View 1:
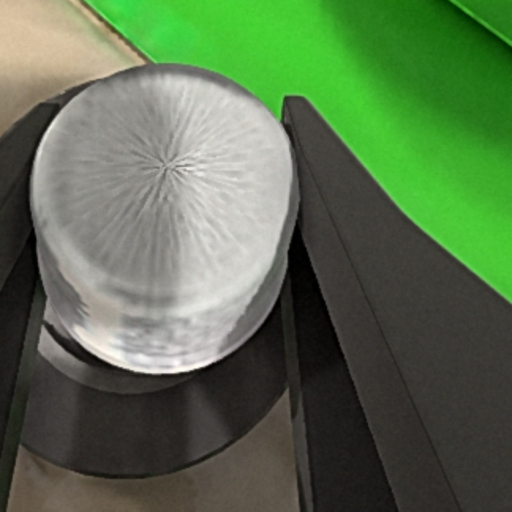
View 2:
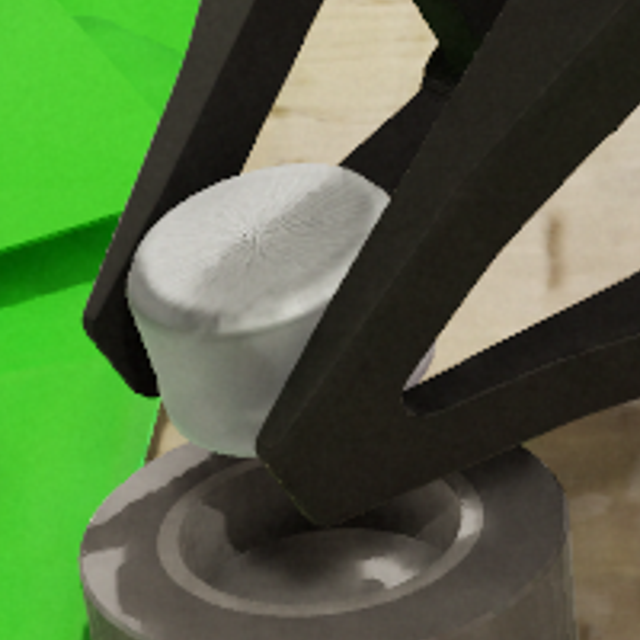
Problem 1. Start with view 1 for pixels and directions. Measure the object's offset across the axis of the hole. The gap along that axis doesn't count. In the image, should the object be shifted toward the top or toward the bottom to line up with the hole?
Toward the top

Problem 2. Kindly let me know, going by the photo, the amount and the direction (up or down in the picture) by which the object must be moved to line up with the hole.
Up, 3 mm

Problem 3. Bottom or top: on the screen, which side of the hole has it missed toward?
bottom

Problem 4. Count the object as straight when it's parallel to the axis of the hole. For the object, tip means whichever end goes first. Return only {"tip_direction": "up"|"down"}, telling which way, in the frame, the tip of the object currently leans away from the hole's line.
{"tip_direction": "down"}

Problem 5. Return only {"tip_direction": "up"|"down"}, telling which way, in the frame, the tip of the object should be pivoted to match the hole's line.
{"tip_direction": "up"}

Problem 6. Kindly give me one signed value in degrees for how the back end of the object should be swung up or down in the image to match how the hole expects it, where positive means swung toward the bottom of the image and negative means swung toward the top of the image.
+12°

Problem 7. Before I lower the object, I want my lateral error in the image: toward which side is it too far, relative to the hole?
The right.

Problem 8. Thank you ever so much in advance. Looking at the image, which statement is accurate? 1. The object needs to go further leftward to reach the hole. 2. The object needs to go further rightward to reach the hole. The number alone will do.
1

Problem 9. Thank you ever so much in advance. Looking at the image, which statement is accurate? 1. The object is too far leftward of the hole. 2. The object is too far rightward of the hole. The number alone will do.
2
